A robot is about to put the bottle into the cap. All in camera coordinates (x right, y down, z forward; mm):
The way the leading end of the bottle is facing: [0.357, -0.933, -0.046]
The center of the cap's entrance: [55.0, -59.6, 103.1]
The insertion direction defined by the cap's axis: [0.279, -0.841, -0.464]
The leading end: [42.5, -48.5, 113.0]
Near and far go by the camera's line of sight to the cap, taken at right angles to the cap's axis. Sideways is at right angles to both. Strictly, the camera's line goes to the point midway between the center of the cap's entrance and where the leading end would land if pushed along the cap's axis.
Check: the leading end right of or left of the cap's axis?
Left

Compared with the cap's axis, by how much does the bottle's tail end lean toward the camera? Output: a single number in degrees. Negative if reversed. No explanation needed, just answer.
25

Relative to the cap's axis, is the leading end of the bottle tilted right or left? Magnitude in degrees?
Left, 3°
